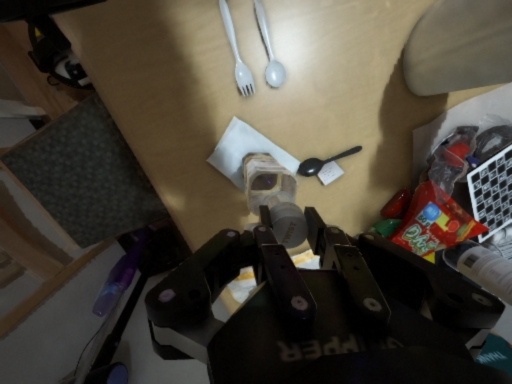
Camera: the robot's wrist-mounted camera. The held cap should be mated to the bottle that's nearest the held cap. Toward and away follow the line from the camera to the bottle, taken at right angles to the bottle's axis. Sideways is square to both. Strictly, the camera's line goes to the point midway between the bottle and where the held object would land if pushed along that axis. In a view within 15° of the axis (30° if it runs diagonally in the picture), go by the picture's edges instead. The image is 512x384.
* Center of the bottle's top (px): (282, 213)
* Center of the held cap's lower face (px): (285, 219)
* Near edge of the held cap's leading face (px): (276, 204)
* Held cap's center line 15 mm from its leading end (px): (287, 228)
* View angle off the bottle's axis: 28°
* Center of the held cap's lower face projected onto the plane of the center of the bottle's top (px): (279, 208)
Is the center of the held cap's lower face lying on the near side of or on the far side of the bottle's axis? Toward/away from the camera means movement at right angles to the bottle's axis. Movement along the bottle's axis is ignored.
Near side
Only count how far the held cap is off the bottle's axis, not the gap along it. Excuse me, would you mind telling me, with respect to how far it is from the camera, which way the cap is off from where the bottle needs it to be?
Too near the camera
